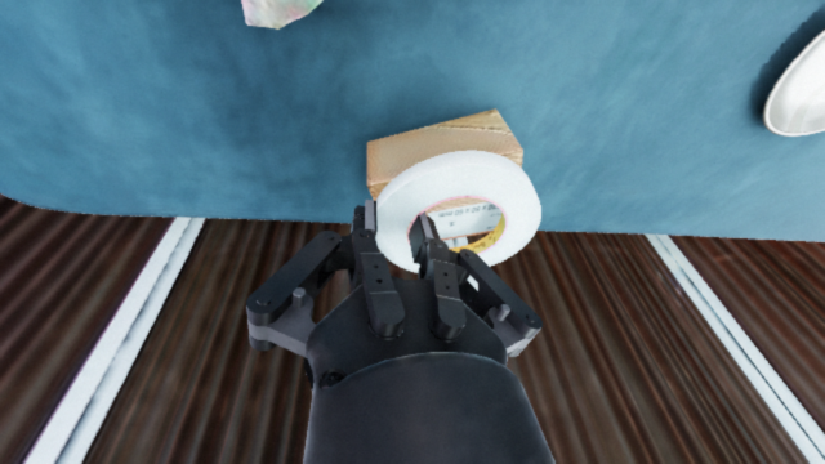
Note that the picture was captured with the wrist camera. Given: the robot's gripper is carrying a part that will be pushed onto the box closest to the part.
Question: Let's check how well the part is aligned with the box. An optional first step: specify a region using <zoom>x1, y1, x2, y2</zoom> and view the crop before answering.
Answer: <zoom>270, 30, 580, 340</zoom>
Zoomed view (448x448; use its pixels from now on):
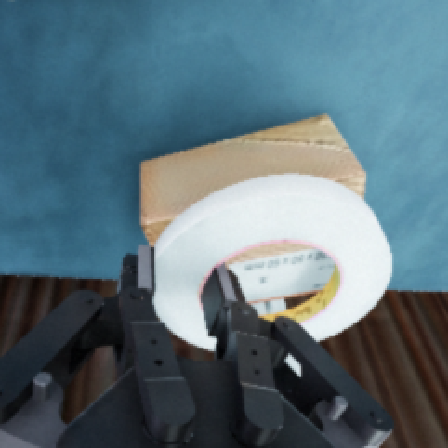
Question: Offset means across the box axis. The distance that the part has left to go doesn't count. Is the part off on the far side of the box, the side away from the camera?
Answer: No
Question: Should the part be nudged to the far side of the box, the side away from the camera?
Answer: Yes
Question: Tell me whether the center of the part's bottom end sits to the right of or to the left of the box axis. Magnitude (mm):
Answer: right, 1.5 mm
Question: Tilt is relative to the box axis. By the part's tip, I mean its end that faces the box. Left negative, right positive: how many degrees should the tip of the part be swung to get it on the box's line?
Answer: -2°
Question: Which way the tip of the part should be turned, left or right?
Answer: It should be turned to the left.
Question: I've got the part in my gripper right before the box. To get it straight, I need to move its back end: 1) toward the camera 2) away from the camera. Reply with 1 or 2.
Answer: 1
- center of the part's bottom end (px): (265, 274)
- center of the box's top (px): (259, 258)
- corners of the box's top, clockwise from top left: (137, 223), (368, 173), (356, 287), (182, 318)
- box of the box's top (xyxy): [137, 173, 368, 318]
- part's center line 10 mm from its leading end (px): (268, 289)
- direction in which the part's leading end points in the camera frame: [-0.04, -0.79, 0.61]
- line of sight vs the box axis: 47°
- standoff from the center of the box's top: 17.8 mm
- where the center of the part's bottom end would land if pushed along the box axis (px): (260, 250)
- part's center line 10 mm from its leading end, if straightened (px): (268, 289)
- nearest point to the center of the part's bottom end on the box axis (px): (264, 282)
